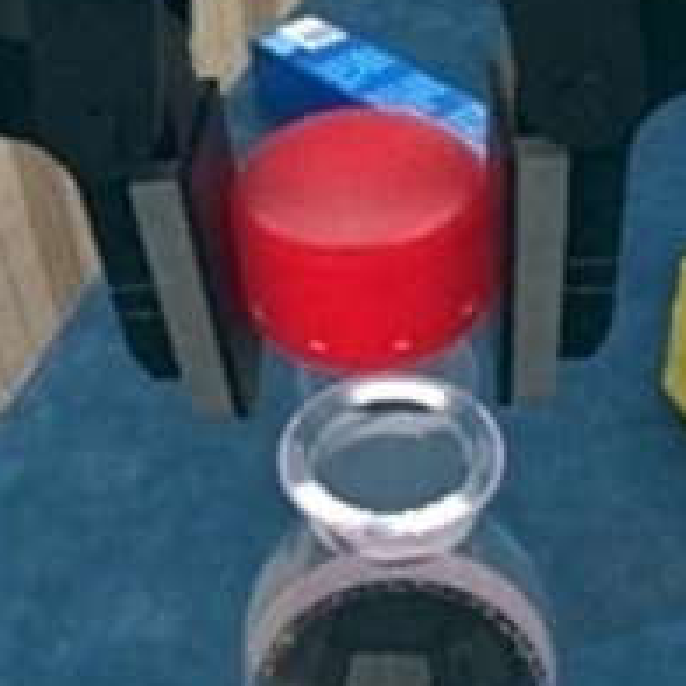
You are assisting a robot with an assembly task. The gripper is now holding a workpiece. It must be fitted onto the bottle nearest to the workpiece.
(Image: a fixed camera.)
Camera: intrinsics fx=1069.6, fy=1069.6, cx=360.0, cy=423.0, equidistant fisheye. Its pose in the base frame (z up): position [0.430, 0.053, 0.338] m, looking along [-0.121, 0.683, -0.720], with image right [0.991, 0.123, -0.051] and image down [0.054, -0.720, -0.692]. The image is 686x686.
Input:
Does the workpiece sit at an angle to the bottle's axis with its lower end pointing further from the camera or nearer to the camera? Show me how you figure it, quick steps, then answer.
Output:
If it were straight, the workpiece would be seen about 52° from end-on
It's seen about 47° from end-on
Its tail end leans 52 - 47 = 5° nearer to the camera, so its lower end points further from the camera
So: Further
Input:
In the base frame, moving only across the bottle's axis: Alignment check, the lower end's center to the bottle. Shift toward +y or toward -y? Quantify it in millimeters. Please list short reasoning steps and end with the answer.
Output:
Move to the right ≈ 1.9 mm, along [0.99, 0.14, 0.00]
Move further from the camera ≈ 1.4 mm, along [-0.14, 0.99, 0.00]
y: 1.9 × 0.14 + 1.4 × 0.99 = 1.7 mm
So: +y, 1.7 mm
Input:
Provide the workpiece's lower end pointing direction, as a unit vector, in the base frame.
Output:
[0.01, 0.08, -1.00]
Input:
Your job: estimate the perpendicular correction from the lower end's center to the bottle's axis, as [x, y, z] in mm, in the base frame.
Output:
[1.7, 1.7, 0.0]
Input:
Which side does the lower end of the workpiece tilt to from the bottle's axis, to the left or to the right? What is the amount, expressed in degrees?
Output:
Right, 1°
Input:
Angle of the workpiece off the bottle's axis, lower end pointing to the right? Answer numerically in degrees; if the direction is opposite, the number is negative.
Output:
1
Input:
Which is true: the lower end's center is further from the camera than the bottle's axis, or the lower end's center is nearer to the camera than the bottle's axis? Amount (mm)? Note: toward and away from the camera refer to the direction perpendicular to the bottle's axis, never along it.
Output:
Nearer, 1.4 mm
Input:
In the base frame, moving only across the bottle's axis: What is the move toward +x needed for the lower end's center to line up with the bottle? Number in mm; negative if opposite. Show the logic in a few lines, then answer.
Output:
Move to the right ≈ 1.9 mm, along [0.99, 0.14, 0.00]
Move further from the camera ≈ 1.4 mm, along [-0.14, 0.99, 0.00]
x: 1.9 × 0.99 + 1.4 × -0.14 = 1.7 mm
So: 1.7
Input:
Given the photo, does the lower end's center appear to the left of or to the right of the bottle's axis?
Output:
Left
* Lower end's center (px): (368, 281)
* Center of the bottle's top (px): (388, 368)
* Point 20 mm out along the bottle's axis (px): (382, 250)
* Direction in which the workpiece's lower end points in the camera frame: [0.07, 0.64, 0.77]
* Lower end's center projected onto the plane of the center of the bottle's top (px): (374, 376)
